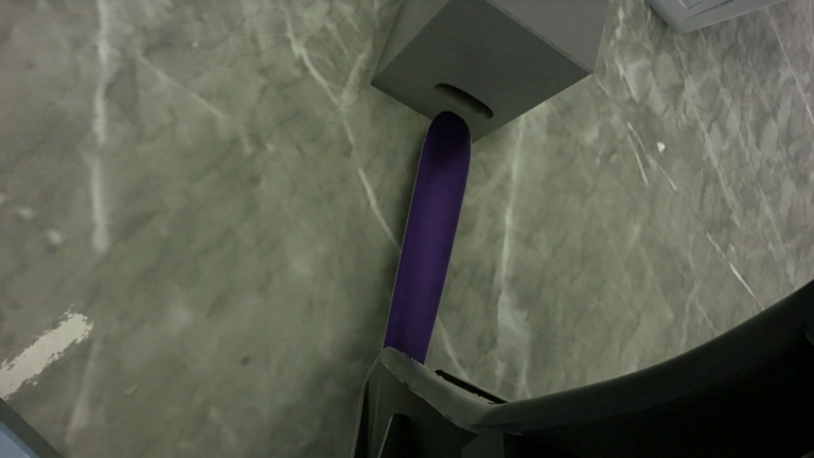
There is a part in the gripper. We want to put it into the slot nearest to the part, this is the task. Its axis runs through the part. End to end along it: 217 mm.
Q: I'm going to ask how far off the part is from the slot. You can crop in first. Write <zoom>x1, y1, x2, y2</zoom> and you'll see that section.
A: <zoom>360, 60, 580, 280</zoom>
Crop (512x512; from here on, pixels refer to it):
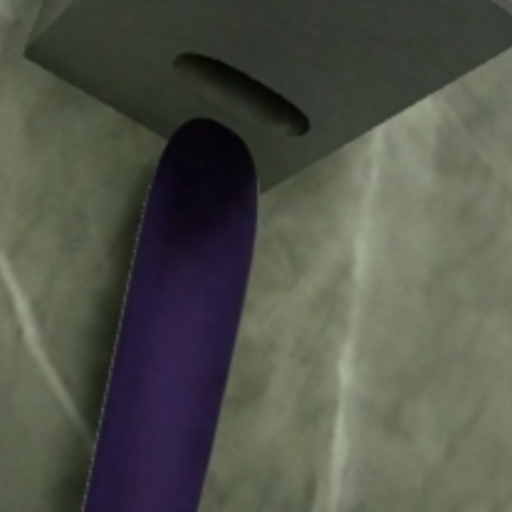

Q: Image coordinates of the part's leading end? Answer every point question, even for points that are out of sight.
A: (220, 128)

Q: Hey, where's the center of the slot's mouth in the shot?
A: (242, 95)

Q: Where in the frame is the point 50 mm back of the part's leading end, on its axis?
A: (151, 439)

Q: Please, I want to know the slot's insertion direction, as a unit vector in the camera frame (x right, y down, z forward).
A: [0.29, -0.89, 0.35]

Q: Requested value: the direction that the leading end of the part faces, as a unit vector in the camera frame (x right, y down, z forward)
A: [0.21, -0.87, 0.45]

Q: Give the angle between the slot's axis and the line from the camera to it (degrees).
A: 55 degrees

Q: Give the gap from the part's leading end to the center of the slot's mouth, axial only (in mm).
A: 4.6 mm

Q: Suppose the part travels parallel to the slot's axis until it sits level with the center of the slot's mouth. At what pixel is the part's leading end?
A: (228, 102)

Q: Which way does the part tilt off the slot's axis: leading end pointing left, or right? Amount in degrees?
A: Left, 4 degrees

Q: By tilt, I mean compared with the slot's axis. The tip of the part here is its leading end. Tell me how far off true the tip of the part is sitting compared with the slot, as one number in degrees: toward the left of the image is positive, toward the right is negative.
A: 4°

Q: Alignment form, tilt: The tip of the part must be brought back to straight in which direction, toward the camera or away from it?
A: The tip must be brought back 6° toward the camera.

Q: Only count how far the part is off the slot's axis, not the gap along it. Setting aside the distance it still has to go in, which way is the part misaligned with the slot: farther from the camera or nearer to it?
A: Farther

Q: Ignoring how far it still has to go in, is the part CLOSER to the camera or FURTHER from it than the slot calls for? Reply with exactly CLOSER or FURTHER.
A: FURTHER
